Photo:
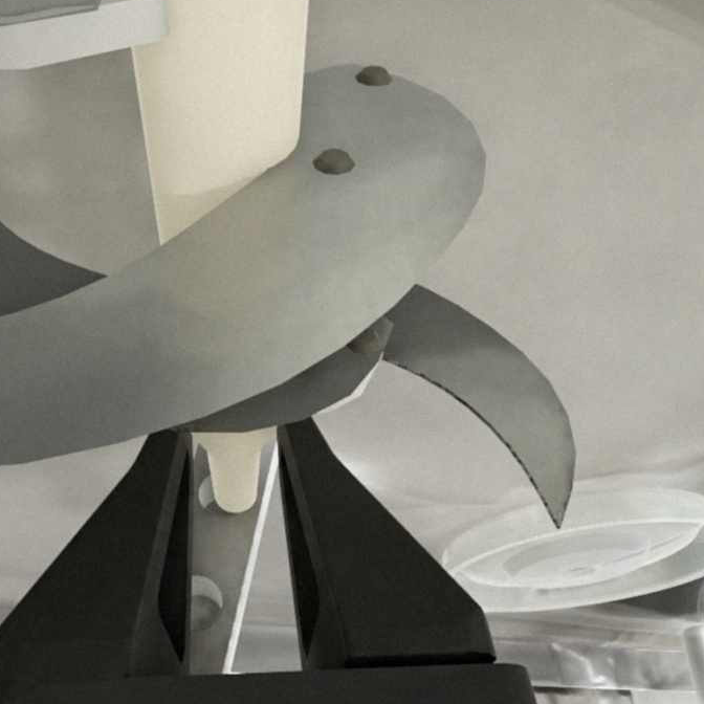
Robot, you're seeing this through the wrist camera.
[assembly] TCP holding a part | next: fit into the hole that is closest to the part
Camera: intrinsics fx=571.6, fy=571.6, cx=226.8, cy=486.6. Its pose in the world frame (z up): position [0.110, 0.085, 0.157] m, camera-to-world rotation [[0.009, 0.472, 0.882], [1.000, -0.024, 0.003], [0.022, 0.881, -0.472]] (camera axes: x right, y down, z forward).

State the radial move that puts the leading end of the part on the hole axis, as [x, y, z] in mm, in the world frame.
[0.0, -3.4, -2.1]
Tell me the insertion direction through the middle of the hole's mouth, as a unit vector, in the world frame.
[1.00, 0.00, 0.00]
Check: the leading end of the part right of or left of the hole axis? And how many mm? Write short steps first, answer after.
Leading end at (235, 494), hole at (223, 493)
Gap along the axis ≈ 3.0 mm
Pushed straight in, it lands at (235, 499)
Its miss has a component of 11.6 px right
Scale that way ≈ 3.38 px/mm
Offset = 11.6 / 3.38 = 3.4 mm
Answer: 3.4 mm right
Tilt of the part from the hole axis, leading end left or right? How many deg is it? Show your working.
Leading end at (235, 494)
50 mm back along its center line: (231, 374)
If it were straight, that would be at (236, 386)
The difference has a component of 5.3 px left
At about 4.66 px/mm, that's 5.3 / 4.66 = 1.1 mm
Its back end leans asin(1.1 / 50) = 1° that way, so its leading end points right
Answer: 1° right
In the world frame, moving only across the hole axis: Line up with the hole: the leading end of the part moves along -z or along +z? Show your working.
Move right ≈ -3.4 mm, along [0.00, 1.00, 0.01]
Move farther from the camera ≈ 2.0 mm, along [0.00, 0.01, -1.00]
z: -3.4 × 0.01 + 2.0 × -1.0 = -2.0 mm
Answer: -z
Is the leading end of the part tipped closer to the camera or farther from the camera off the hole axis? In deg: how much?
4° closer
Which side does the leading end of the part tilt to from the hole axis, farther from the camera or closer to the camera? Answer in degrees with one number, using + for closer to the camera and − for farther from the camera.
4
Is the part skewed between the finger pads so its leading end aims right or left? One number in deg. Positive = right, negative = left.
-1
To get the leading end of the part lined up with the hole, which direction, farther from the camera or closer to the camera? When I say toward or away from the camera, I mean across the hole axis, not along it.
Farther
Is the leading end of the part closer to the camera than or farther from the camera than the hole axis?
Closer
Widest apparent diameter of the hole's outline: 51 px
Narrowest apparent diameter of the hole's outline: 45 px
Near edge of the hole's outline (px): (224, 516)
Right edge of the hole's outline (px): (249, 493)
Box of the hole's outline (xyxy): [198, 471, 249, 516]
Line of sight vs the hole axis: 28°
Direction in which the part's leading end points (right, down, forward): [0.03, 0.53, 0.85]
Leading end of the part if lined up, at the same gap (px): (223, 488)
